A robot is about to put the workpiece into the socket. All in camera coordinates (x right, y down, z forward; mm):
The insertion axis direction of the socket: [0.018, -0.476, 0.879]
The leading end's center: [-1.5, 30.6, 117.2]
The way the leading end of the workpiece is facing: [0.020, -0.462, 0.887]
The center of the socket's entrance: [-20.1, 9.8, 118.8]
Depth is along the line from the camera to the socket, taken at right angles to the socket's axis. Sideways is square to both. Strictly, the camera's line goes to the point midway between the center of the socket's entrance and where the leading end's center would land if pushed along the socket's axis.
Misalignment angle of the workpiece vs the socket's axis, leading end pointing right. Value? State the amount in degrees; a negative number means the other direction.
0

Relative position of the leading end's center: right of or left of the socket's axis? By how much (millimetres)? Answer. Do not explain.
Right, 22 mm

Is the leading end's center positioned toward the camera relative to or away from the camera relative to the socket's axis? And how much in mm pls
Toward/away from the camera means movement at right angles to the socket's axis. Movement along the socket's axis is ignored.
Away, 14 mm

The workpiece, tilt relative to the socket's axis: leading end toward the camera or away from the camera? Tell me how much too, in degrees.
Away, 1°
